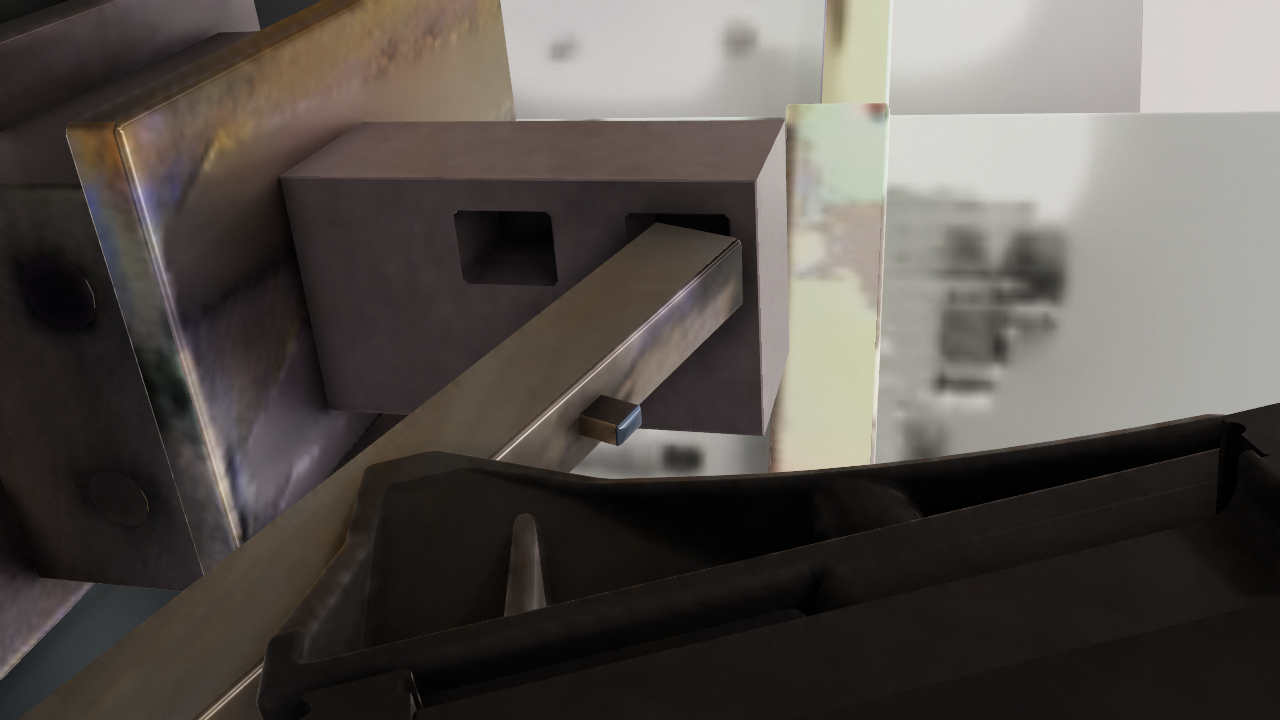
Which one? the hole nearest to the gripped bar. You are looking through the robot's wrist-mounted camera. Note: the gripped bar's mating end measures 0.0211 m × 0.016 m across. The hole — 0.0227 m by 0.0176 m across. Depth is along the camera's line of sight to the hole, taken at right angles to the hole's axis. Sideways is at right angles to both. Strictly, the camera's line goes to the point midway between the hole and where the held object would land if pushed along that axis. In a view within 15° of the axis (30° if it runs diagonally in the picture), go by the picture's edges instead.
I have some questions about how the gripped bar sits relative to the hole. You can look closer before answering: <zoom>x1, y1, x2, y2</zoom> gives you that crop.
<zoom>430, 110, 840, 520</zoom>
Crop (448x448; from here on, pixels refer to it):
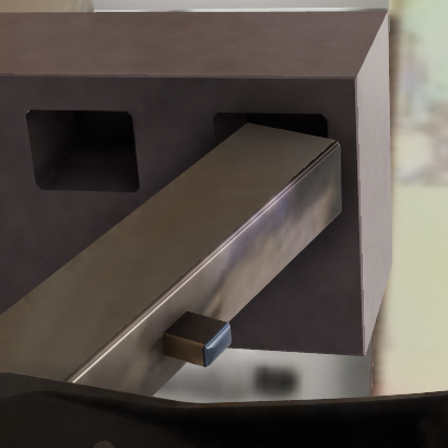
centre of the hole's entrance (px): (271, 155)
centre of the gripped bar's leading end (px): (294, 166)
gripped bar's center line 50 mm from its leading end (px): (152, 290)
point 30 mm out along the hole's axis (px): (236, 219)
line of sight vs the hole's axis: 25°
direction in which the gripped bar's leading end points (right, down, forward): [0.51, -0.47, 0.72]
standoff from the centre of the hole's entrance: 3.5 mm
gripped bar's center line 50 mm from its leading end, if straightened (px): (234, 285)
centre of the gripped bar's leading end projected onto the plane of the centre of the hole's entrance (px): (298, 159)

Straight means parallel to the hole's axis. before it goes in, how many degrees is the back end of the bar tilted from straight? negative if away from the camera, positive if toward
-12°

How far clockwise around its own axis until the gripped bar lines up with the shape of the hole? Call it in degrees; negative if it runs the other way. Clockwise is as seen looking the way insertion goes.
-2

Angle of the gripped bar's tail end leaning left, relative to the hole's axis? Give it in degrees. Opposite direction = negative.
13
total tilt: 18°
